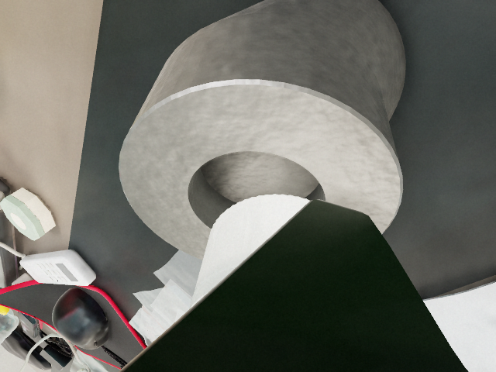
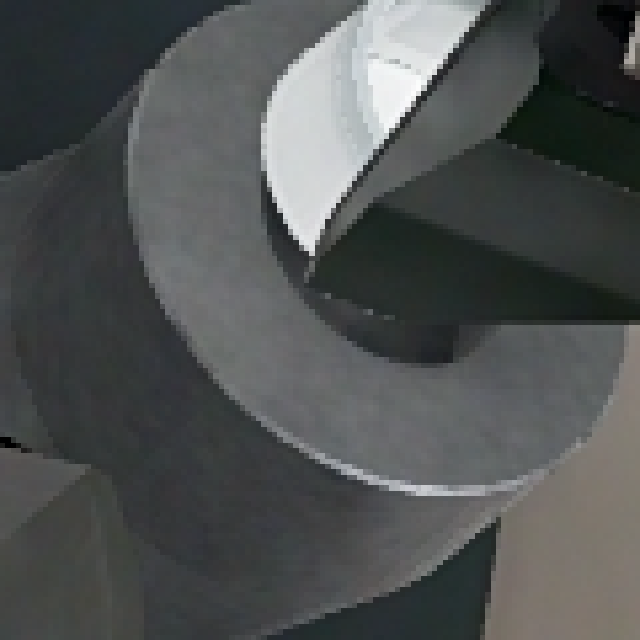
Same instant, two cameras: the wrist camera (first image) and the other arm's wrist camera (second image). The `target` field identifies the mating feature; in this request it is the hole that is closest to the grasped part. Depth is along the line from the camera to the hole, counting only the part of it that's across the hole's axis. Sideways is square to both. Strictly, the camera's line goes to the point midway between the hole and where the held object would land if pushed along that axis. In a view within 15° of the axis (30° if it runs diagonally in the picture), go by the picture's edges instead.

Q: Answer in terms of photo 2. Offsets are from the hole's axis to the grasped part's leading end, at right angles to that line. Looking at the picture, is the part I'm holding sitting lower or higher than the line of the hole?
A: higher
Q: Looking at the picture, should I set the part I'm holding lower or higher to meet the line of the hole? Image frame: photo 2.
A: lower
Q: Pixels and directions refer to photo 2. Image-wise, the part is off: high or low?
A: High
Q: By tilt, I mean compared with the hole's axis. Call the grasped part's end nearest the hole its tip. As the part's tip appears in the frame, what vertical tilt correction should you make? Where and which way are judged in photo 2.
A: Tip tilted down
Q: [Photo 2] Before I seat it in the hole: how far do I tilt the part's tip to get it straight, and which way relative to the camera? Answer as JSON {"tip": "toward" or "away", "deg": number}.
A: {"tip": "toward", "deg": 4}
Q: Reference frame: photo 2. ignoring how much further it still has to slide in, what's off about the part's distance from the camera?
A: it's too close
